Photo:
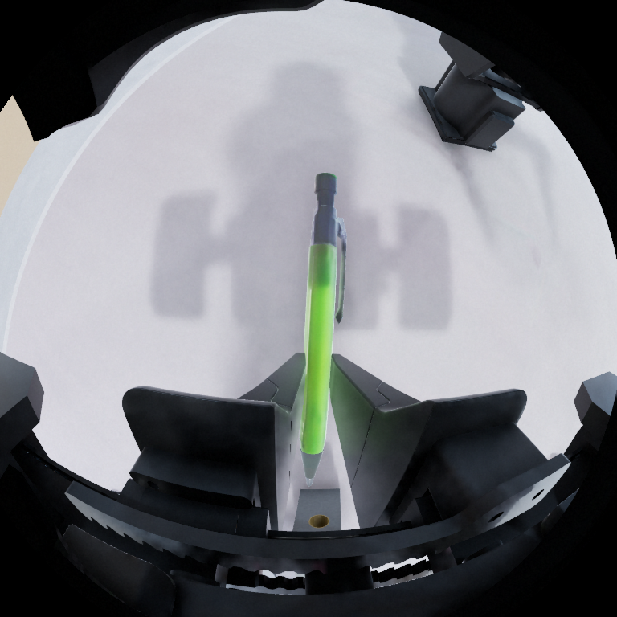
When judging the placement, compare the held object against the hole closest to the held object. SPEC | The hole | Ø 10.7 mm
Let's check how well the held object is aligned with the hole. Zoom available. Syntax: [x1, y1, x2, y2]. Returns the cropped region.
[250, 430, 370, 550]
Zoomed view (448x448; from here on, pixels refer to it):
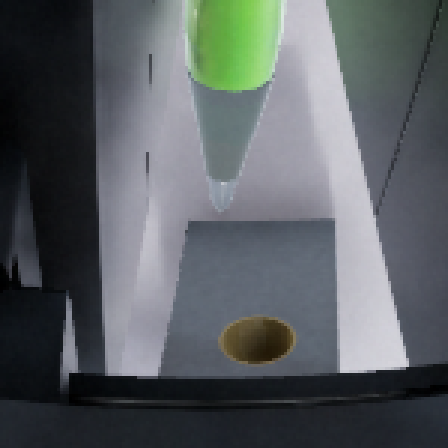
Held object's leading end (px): (220, 213)
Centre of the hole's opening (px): (257, 339)
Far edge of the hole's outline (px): (255, 317)
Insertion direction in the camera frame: [0.06, 1.00, -0.03]
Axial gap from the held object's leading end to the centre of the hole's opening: 27 mm
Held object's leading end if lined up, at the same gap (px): (249, 219)
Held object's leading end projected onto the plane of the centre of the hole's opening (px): (230, 333)
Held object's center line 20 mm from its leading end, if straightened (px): (211, 103)
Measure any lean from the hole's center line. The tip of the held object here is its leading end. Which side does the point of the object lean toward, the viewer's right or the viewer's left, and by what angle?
The viewer's left, 6.4°
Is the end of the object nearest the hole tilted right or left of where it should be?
left
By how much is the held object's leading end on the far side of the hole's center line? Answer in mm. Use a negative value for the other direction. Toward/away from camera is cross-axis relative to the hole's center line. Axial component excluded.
2
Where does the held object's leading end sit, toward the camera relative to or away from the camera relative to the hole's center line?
Away
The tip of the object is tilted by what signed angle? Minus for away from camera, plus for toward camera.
-2.0°
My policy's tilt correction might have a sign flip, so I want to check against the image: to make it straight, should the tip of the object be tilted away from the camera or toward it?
The tip should be tilted toward the camera.
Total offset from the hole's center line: 4 mm
